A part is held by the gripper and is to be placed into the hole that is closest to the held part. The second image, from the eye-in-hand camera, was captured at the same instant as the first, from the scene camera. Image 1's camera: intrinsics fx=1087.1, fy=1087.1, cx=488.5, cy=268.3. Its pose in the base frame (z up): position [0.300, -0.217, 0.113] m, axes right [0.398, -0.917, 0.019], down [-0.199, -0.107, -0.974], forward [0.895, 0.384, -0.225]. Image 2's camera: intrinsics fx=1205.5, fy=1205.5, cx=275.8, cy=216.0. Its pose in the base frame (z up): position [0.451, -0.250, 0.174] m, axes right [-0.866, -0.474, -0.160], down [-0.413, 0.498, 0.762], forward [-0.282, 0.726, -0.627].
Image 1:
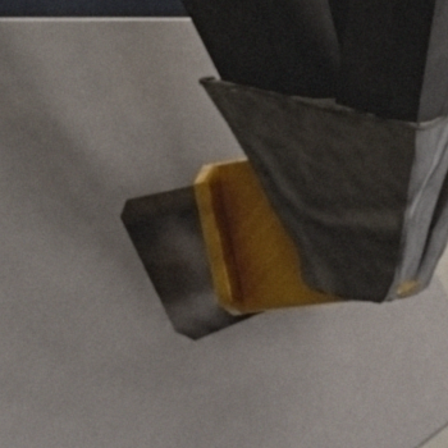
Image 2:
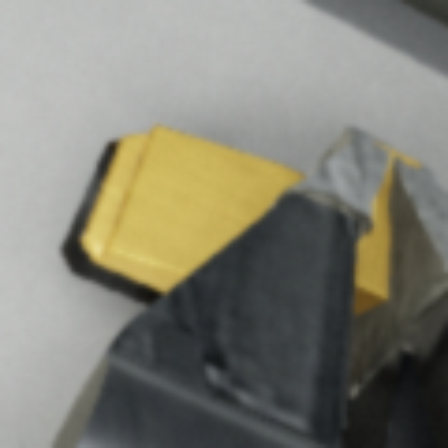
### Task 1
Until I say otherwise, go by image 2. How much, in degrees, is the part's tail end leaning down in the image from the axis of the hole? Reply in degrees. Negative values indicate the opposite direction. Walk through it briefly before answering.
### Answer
Leading end at (223, 246)
20 mm back along its center line: (288, 184)
If it were straight, that would be at (279, 237)
The difference has a component of 51.2 px up in the image
At about 9.43 px/mm, that's 51.2 / 9.43 = 5.4 mm
Its tail end leans asin(5.4 / 20) = 16° that way, so its leading end points down in the image
Final answer: -16
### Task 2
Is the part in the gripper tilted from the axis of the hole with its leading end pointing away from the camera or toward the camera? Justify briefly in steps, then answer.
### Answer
Leading end at (223, 246)
20 mm back along its center line: (288, 184)
If it were straight, that would be at (279, 237)
The difference has a component of 20.0 px away from the camera
At about 8.83 px/mm, that's 20.0 / 8.83 = 2.3 mm
Its tail end leans asin(2.3 / 20) = 7° that way, so its leading end points toward the camera
Final answer: toward
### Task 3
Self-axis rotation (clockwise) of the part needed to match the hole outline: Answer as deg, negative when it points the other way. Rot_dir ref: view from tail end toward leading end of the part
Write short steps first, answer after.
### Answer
Across its leading end, its midline runs from (99, 190) to (340, 298)
Matched to the hole, that would run from (99, 192) to (340, 297)
So it's rolled about 1° clockwise
Final answer: -1
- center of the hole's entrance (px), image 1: (234, 247)
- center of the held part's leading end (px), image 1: (280, 223)
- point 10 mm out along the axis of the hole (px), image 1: (290, 216)
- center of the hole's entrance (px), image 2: (204, 250)
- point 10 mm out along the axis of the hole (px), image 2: (228, 246)
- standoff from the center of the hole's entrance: 8.1 mm
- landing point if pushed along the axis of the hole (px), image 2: (204, 248)
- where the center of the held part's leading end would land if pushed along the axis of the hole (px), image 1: (235, 248)
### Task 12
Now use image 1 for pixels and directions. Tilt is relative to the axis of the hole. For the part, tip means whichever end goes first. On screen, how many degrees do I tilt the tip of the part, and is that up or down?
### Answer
17°, down
